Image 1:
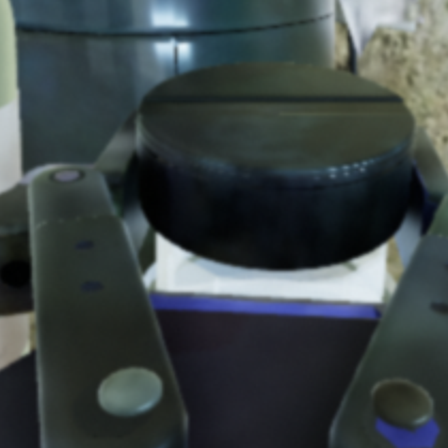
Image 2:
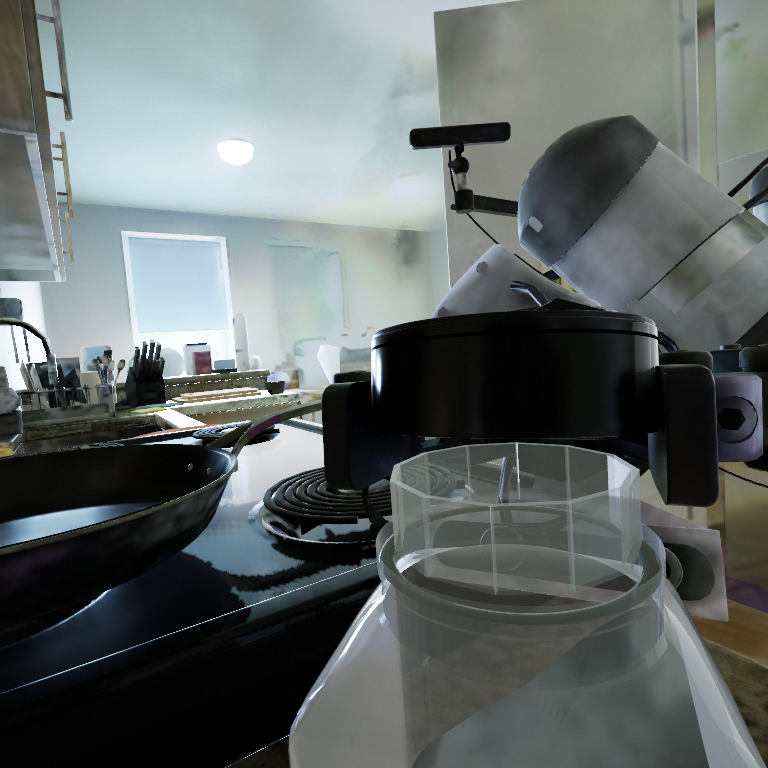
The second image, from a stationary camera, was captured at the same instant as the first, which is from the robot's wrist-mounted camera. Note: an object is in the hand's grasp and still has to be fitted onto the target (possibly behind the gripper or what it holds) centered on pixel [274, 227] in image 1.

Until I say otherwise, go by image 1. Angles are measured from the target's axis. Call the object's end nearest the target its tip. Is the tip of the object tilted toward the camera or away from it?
away
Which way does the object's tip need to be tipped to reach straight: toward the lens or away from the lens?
Toward the lens, by 7°.
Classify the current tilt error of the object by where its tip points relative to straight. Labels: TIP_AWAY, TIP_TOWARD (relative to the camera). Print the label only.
TIP_AWAY
